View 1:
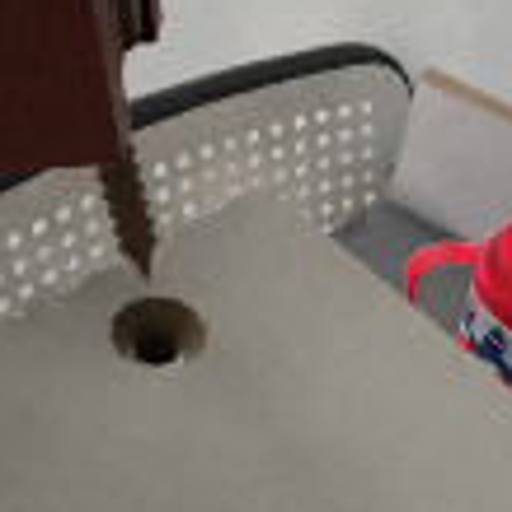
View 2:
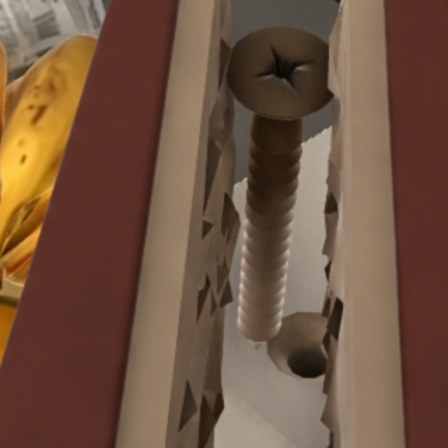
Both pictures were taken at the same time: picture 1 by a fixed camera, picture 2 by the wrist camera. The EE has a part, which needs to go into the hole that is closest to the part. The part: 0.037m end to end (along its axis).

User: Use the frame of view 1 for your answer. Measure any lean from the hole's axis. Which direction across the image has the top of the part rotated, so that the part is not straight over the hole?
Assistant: Left

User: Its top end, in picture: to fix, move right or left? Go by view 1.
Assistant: right

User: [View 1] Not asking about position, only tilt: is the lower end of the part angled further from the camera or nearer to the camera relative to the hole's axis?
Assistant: nearer

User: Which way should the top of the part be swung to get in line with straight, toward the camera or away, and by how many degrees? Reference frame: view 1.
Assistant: Toward the camera, 2°

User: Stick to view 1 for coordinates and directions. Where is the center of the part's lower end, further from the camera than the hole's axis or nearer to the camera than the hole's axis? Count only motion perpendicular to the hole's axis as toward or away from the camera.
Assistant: further

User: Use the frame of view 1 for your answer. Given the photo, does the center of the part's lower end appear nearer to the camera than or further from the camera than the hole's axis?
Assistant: further

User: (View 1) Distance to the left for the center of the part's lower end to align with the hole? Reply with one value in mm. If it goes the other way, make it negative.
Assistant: -1

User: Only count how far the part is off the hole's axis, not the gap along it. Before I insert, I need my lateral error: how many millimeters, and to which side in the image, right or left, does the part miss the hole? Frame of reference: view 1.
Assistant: 1 mm, left
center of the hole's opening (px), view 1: [158, 332]
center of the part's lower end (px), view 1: [148, 282]
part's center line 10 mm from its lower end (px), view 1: [123, 190]
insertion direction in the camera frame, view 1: [0.02, 0.60, 0.80]
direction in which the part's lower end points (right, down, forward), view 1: [0.24, 0.62, 0.75]
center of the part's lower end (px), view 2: [256, 350]
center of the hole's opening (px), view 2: [310, 345]
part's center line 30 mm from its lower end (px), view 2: [277, 133]
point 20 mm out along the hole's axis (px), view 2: [334, 170]
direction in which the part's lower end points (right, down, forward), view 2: [-0.08, 0.69, 0.72]
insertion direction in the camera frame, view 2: [-0.09, 0.83, 0.54]
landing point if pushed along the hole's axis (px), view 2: [256, 355]
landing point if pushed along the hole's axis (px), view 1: [147, 287]
